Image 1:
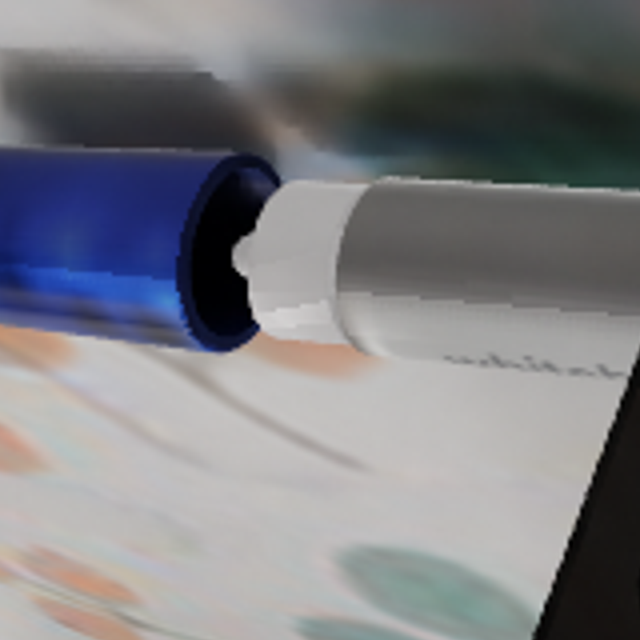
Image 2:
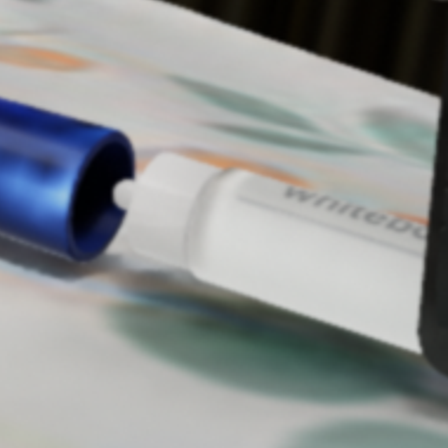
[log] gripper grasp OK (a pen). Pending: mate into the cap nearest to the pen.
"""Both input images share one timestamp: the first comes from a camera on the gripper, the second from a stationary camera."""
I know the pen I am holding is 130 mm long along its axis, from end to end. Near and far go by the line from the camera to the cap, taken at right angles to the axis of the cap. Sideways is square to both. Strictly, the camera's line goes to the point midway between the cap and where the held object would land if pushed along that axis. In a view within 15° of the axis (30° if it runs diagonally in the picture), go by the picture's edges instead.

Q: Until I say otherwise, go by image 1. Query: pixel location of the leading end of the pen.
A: (236, 254)

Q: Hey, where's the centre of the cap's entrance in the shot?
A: (239, 251)

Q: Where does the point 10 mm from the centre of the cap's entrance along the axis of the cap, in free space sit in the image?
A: (340, 259)

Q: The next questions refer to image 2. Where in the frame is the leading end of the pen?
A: (115, 190)

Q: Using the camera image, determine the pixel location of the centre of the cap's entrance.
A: (101, 197)

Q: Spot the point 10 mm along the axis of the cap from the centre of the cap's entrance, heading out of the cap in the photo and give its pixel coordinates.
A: (175, 221)

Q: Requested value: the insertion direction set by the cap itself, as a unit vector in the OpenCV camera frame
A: [-0.84, -0.30, 0.45]

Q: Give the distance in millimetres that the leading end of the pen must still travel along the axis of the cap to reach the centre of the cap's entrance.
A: 0.9 mm

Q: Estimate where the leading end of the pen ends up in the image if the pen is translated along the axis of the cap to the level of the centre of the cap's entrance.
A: (109, 188)

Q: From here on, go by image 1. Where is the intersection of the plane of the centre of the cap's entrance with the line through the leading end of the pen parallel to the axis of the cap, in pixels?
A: (227, 253)

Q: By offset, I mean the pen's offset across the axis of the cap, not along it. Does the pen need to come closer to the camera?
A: No.

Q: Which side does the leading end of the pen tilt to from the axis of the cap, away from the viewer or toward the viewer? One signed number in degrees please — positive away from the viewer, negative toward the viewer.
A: 0
